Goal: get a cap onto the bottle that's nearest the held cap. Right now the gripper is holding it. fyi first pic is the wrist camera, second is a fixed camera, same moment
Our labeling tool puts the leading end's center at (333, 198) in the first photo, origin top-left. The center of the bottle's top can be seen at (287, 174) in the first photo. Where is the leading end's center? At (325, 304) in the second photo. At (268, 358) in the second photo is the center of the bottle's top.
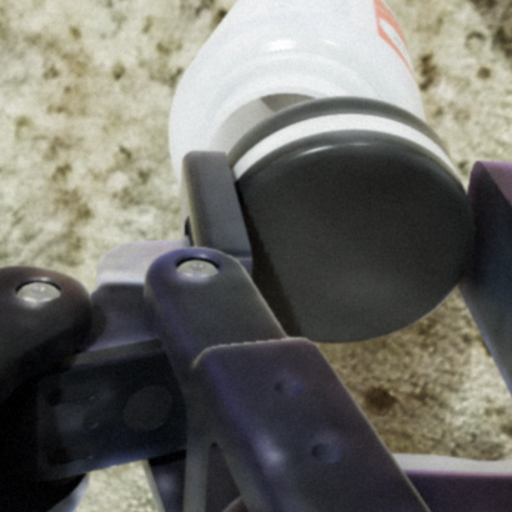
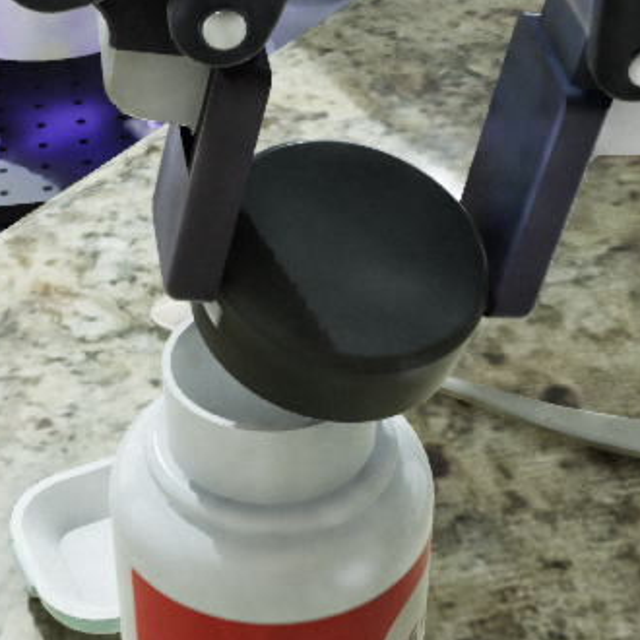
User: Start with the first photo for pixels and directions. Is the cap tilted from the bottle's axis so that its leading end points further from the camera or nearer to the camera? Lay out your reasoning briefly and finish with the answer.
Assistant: Leading end at (333, 198)
10 mm back along its center line: (341, 235)
If it were straight, that would be at (332, 218)
The difference has a component of 17.6 px further from the camera
At about 6.03 px/mm, that's 17.6 / 6.03 = 2.9 mm
Its back end leans asin(2.9 / 10) = 17° that way, so its leading end points nearer to the camera
=> nearer
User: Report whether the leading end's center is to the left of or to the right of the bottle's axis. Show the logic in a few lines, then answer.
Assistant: Leading end at (333, 198), bottle at (287, 174)
Gap along the axis ≈ 9.3 mm
Pushed straight on, it lands at (334, 181)
Its miss has a component of 47.7 px to the right
Scale that way ≈ 5.82 px/mm
Offset = 47.7 / 5.82 = 8.2 mm
=> right
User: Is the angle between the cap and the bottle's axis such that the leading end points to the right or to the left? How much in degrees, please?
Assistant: 10° left
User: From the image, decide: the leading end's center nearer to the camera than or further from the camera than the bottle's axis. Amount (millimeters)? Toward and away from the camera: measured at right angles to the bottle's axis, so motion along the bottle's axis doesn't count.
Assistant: 0.1 mm further
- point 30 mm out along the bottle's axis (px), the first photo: (275, 234)
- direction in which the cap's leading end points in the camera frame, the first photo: [0.01, -0.54, 0.84]
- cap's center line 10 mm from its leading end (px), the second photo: (343, 262)
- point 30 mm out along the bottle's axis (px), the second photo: (267, 185)
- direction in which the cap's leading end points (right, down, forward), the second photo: [-0.17, 0.63, 0.75]
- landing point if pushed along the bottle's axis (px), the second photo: (324, 355)
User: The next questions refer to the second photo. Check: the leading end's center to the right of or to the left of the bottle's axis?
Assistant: right
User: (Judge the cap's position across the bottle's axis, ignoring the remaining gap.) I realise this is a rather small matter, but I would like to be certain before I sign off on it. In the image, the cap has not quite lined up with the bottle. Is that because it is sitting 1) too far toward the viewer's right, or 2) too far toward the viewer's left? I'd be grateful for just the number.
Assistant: 1
